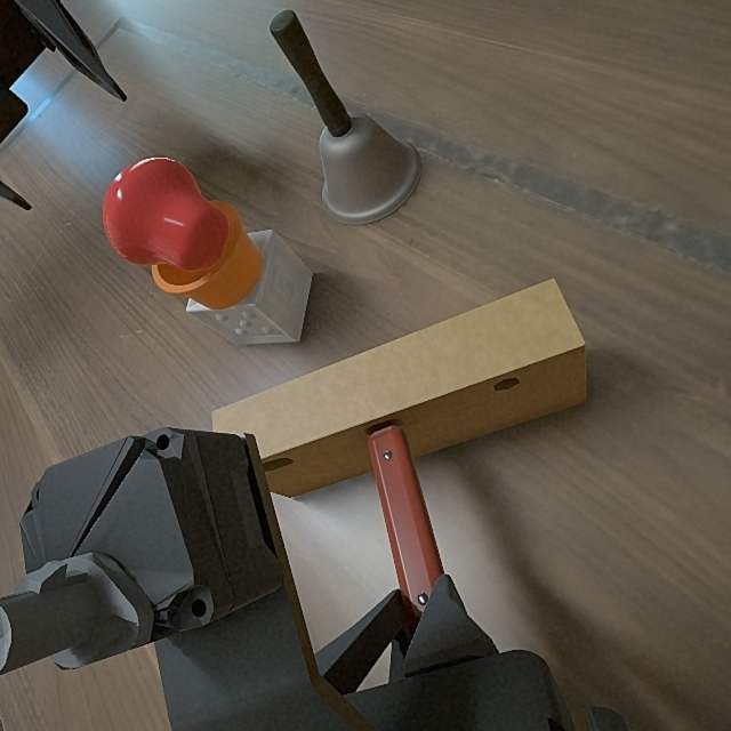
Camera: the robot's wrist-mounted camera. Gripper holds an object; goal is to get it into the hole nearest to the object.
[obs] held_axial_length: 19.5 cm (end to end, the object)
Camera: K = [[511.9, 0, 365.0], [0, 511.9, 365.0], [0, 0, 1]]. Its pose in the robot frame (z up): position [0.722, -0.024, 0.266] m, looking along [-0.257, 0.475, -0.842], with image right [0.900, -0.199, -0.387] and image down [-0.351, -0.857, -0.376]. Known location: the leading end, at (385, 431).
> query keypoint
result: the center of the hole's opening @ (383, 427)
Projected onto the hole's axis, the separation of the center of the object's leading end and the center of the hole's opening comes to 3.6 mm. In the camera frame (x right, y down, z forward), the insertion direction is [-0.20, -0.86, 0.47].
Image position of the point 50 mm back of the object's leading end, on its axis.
(413, 544)

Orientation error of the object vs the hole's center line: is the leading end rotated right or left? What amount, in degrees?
left, 0.6°

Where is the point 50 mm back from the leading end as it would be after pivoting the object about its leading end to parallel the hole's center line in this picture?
(412, 547)

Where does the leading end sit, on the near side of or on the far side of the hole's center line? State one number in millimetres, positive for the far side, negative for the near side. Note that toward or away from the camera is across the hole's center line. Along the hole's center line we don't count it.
-4.0

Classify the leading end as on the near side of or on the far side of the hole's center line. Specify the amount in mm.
near side, 4.0 mm

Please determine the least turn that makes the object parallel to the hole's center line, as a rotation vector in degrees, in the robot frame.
[6, 0, -2]

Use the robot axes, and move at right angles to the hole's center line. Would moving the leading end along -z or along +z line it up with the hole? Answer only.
-z

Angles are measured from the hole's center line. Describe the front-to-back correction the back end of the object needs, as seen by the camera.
Leaning away from the camera

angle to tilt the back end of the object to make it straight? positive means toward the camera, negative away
-6.5°

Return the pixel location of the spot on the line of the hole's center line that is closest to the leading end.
(385, 434)

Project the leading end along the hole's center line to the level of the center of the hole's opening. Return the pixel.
(383, 423)

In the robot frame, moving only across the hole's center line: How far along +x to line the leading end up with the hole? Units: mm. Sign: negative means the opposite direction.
-1.5
